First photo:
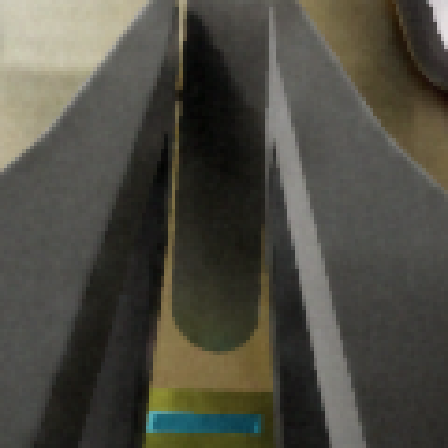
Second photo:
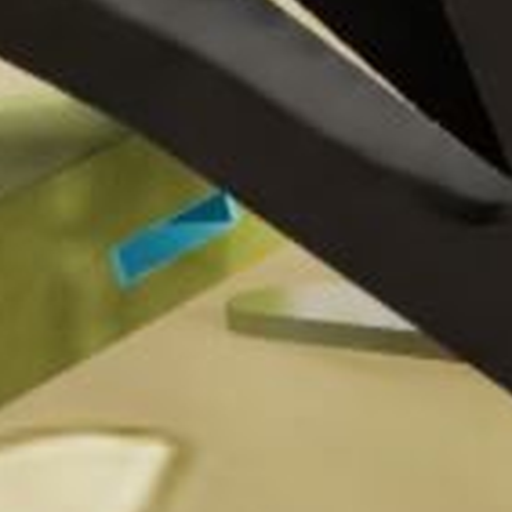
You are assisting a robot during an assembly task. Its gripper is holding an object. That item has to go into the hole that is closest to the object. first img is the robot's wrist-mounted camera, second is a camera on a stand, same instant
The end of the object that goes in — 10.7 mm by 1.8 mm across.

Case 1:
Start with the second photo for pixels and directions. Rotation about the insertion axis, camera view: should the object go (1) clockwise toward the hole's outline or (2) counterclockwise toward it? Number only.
2
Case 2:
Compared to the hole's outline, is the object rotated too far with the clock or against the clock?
with
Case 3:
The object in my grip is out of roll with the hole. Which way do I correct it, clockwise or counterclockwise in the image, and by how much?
Counterclockwise, by 12°.
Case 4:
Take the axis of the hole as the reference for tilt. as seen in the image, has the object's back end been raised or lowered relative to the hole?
it's been lowered.
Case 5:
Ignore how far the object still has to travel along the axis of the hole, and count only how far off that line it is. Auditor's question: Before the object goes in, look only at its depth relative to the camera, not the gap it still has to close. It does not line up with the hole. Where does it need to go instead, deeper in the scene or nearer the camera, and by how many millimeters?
Nearer the camera, 1.6 mm
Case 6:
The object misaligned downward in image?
Yes
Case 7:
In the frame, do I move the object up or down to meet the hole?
up
